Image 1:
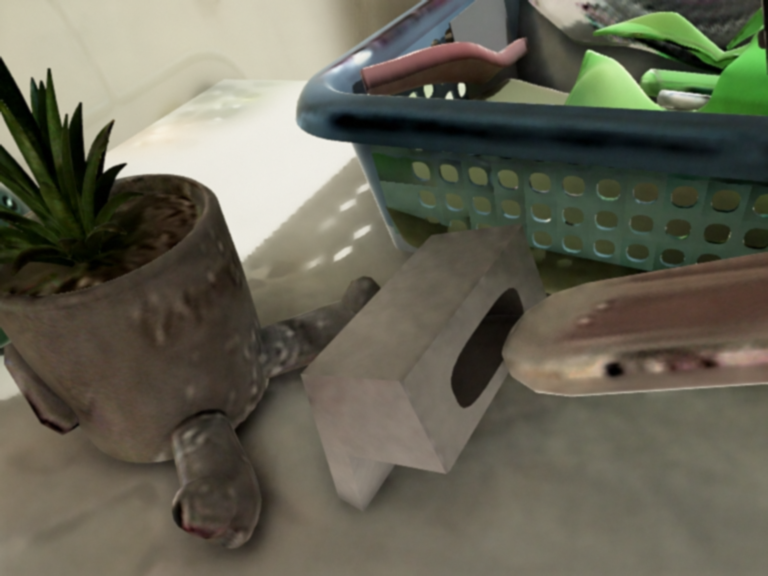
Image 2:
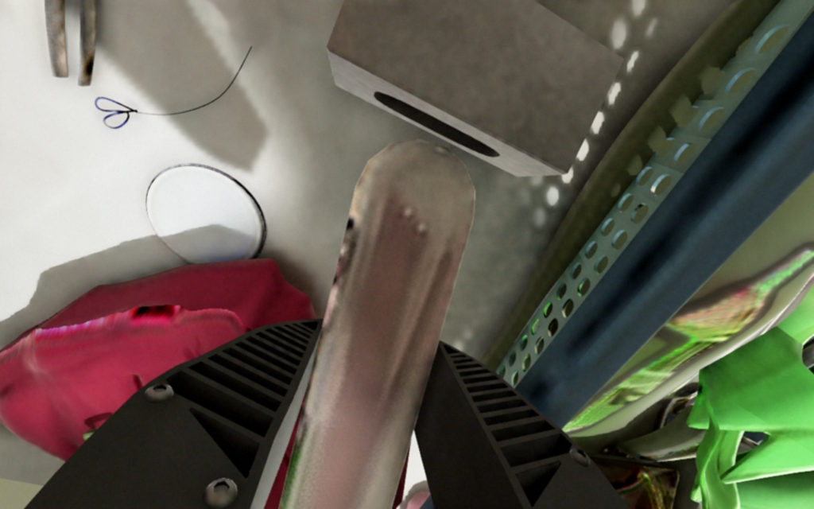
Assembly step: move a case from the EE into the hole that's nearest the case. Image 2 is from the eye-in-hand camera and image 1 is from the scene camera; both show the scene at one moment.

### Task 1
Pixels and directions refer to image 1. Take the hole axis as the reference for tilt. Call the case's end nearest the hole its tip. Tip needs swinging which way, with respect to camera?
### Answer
Away from the camera.

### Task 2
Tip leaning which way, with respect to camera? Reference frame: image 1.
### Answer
Toward the camera.

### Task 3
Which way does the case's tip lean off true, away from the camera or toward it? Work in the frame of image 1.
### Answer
Toward

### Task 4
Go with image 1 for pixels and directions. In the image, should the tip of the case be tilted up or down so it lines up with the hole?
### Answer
up
